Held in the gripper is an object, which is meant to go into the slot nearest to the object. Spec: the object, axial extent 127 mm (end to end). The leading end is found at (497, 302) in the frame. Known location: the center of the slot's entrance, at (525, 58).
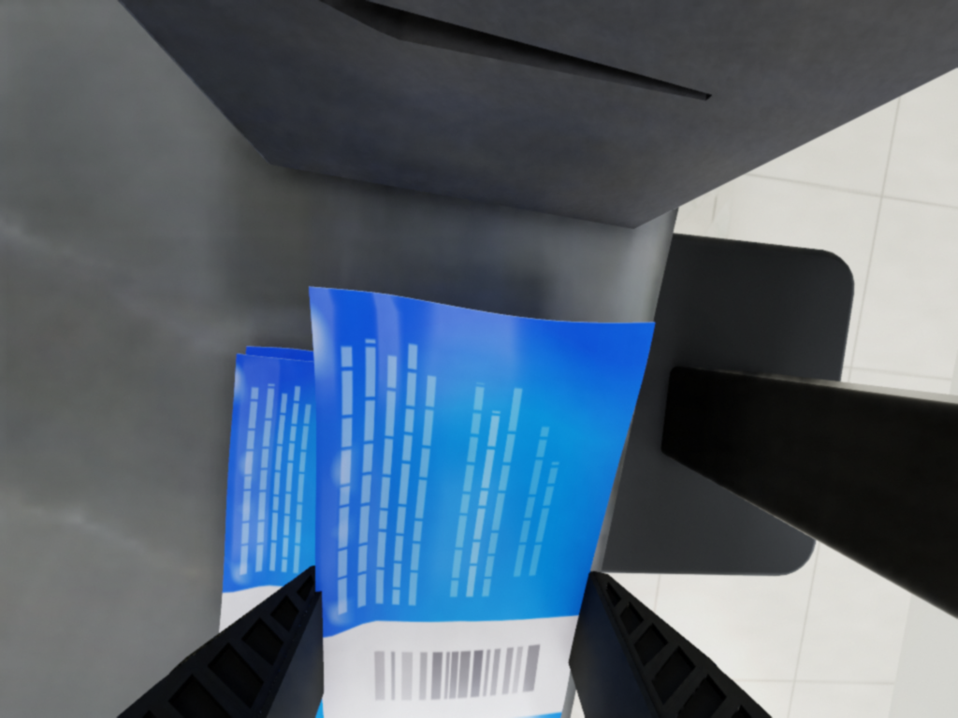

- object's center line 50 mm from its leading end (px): (469, 553)
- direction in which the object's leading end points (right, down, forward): [0.10, -0.96, -0.25]
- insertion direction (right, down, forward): [0.10, -0.99, -0.06]
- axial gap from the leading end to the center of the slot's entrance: 33.6 mm
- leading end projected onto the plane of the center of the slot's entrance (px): (520, 86)
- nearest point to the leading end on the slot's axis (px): (499, 298)
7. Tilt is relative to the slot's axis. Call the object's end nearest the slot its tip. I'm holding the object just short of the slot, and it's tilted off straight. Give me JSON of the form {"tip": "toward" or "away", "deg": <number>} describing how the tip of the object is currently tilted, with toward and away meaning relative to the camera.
{"tip": "toward", "deg": 11}
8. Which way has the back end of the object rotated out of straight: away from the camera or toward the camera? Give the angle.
Away from the camera, 11°
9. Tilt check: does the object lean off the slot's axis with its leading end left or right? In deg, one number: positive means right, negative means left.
0
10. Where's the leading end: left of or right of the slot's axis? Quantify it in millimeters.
left, 0.3 mm
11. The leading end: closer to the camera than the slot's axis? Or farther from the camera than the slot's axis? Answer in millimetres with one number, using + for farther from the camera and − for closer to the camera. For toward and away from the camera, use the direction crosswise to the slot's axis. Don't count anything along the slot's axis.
4.9
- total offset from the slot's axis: 4.9 mm
